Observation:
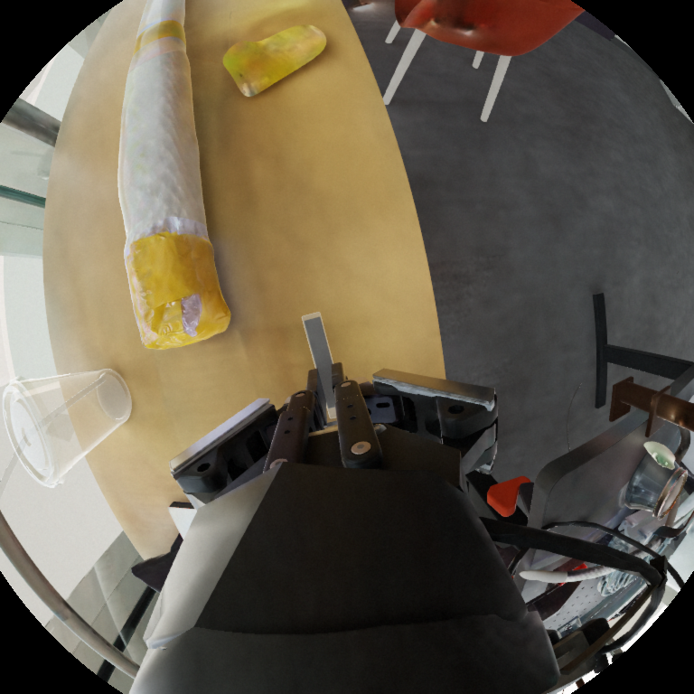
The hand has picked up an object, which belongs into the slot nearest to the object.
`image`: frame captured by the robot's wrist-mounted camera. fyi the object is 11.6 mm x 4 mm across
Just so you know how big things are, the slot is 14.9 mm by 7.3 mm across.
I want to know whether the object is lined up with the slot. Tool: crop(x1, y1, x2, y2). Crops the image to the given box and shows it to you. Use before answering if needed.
crop(280, 340, 380, 440)
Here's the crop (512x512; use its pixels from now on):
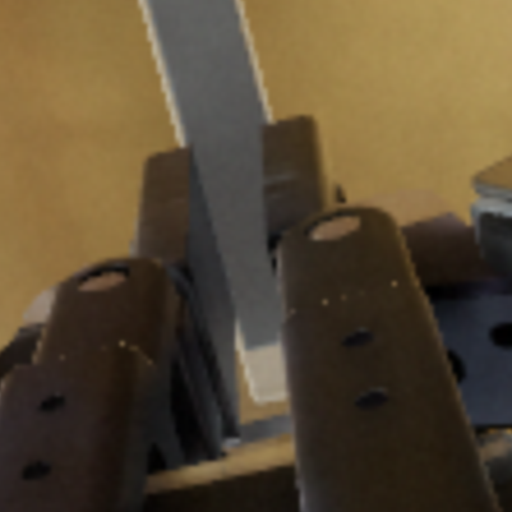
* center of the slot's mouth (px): (278, 425)
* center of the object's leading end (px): (298, 390)
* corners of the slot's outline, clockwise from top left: (224, 428), (333, 400), (334, 421), (222, 450)
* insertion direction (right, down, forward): [0.27, 0.95, 0.14]
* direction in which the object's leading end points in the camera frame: [0.24, 0.96, 0.17]
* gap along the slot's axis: 3.6 mm
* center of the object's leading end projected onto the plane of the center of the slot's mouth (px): (306, 415)
